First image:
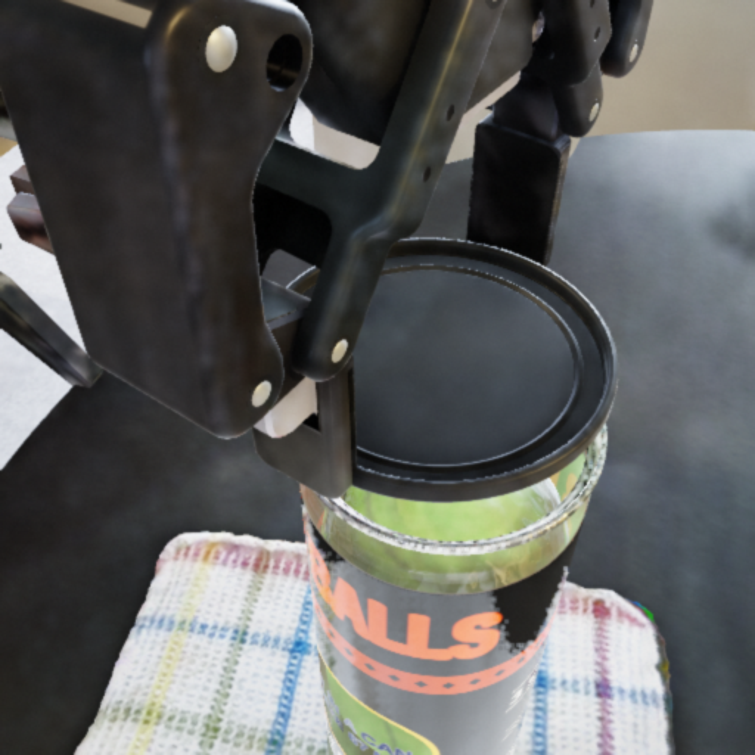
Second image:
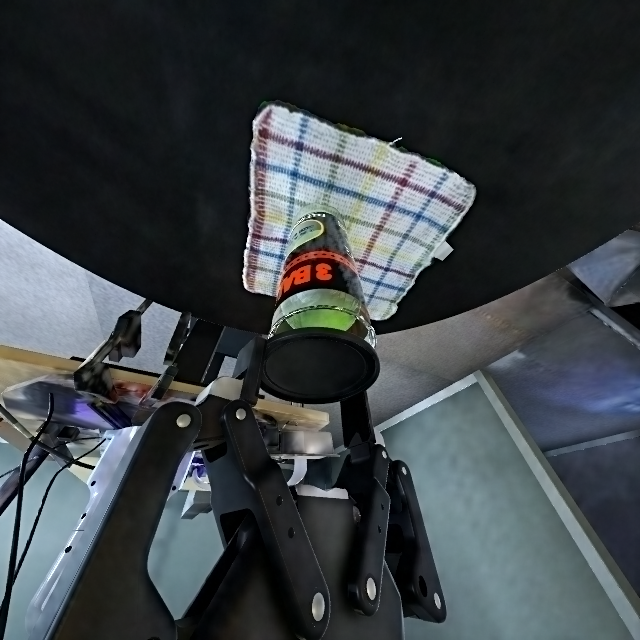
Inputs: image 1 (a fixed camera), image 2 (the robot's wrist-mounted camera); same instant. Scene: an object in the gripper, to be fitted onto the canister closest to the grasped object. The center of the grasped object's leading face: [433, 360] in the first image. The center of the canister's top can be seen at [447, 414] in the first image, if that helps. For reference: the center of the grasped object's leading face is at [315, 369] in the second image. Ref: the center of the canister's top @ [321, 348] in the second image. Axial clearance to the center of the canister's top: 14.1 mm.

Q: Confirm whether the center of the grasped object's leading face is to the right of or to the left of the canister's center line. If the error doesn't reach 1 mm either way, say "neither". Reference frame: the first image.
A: Left
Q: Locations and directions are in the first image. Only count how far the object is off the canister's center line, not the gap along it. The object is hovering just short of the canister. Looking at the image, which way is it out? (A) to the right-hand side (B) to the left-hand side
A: B
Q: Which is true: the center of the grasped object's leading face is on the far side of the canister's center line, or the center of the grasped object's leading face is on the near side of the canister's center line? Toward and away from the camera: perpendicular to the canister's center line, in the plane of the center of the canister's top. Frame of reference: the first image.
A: Far side
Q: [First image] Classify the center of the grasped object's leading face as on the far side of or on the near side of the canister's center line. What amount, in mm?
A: 3.6 mm to the far side
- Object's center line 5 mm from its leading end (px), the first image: [434, 344]
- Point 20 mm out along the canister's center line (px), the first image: [452, 353]
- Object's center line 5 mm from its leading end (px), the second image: [315, 375]
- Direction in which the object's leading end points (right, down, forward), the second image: [-0.02, -0.70, 0.72]
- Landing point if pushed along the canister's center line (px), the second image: [315, 351]
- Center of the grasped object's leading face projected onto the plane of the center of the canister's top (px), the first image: [430, 402]
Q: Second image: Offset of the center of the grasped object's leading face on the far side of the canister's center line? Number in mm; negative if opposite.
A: 3.3
